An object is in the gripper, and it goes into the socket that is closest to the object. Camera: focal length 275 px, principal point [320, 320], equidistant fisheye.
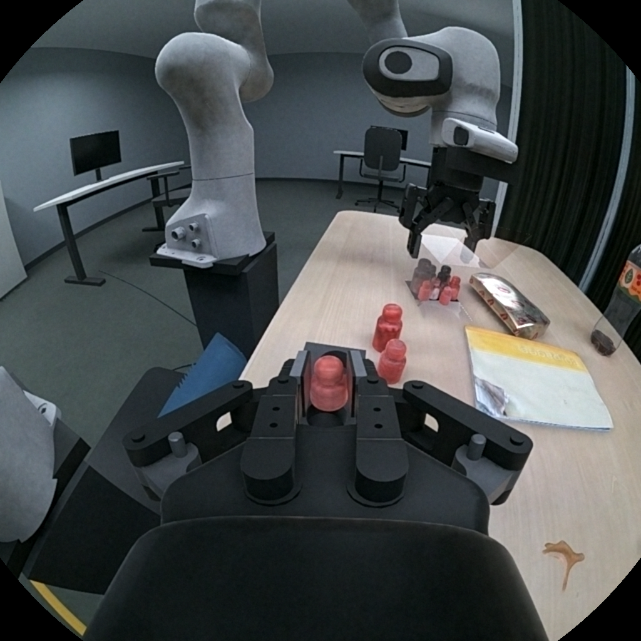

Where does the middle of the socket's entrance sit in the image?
[326, 415]
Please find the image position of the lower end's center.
[328, 397]
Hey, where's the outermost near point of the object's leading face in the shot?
[327, 411]
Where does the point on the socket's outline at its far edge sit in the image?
[328, 399]
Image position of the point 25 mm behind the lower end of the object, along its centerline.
[328, 367]
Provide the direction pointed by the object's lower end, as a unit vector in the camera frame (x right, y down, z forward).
[0.02, 0.84, 0.54]
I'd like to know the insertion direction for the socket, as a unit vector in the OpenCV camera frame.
[-0.04, 0.80, 0.60]
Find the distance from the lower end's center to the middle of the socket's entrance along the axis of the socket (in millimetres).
23.2 mm
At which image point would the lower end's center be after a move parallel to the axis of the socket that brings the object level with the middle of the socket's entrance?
[326, 417]
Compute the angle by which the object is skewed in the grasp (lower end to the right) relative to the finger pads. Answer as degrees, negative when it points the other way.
0.0
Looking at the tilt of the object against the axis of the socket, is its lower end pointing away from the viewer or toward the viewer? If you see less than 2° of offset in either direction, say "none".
Toward
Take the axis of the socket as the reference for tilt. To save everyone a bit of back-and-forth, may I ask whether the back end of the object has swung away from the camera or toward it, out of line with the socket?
Away
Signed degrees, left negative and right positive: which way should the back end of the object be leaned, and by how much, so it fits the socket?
+4.2°
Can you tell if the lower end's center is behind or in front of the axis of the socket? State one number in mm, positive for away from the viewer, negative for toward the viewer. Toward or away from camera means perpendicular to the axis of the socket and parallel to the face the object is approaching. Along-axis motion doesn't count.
-1.6
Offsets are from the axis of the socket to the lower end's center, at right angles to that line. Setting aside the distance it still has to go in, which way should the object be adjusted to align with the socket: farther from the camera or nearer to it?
Farther
